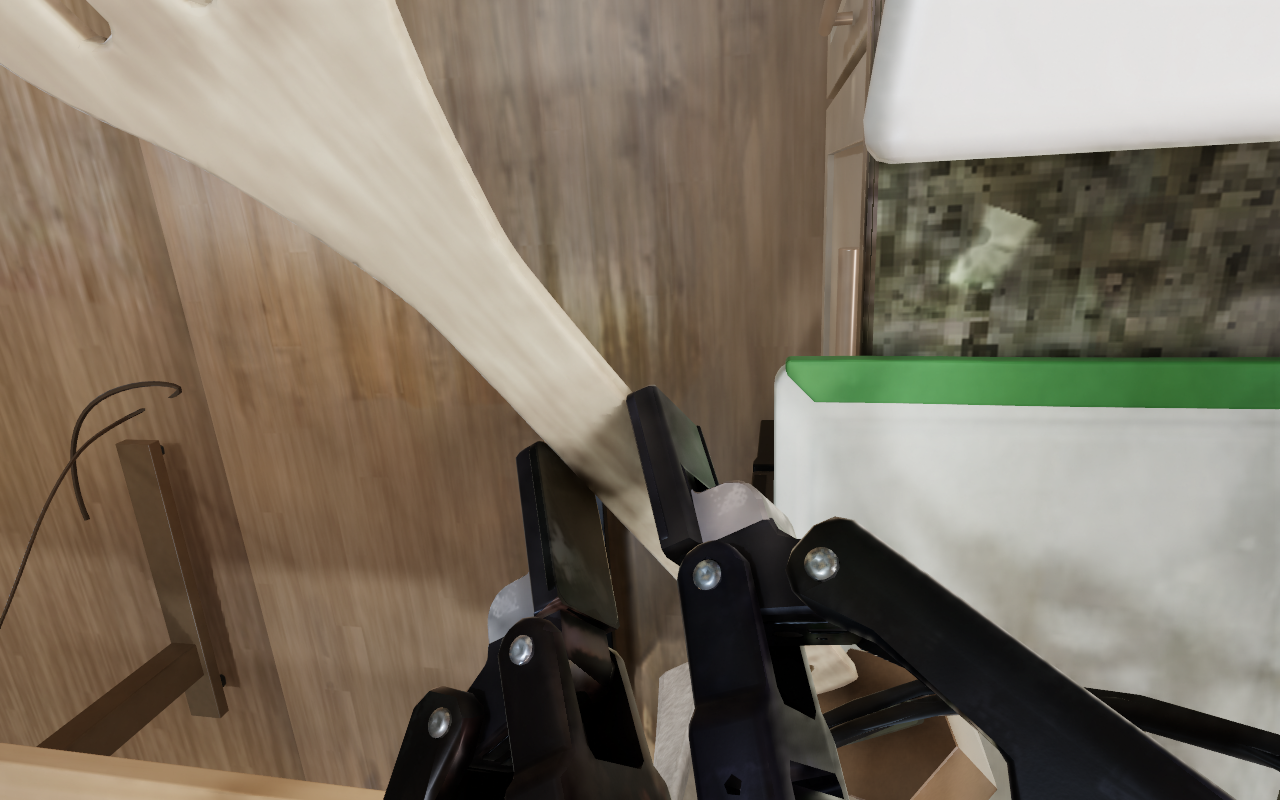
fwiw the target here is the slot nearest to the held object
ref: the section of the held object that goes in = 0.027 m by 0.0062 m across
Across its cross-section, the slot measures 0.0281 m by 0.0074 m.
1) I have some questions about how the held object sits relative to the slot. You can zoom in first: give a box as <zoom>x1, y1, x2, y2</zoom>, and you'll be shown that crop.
<zoom>700, 540, 960, 800</zoom>
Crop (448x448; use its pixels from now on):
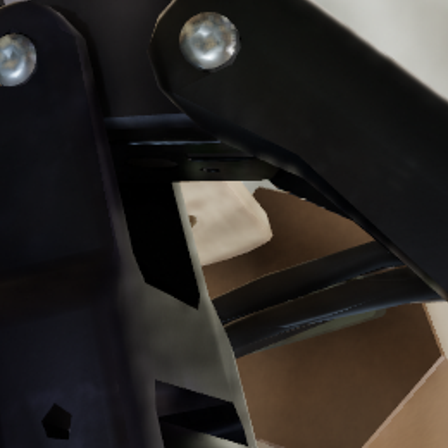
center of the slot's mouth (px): (297, 316)
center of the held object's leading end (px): (208, 250)
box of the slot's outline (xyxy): [223, 277, 375, 352]
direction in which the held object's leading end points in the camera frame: [0.49, 0.62, 0.61]
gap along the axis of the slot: 2 mm
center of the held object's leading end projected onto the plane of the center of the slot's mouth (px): (212, 254)

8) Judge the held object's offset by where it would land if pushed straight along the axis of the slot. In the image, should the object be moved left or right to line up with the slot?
Right

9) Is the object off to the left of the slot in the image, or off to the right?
It's off to the left.

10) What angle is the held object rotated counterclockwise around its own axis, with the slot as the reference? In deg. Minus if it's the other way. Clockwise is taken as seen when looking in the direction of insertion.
-1

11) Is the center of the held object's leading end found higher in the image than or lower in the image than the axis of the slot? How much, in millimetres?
higher, 14 mm

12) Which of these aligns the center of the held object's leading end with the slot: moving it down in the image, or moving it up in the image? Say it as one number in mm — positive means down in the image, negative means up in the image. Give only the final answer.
14

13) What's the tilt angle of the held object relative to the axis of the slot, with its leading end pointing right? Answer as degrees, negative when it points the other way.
-3

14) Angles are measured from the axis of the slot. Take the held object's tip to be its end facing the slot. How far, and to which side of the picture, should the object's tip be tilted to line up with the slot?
3° to the right
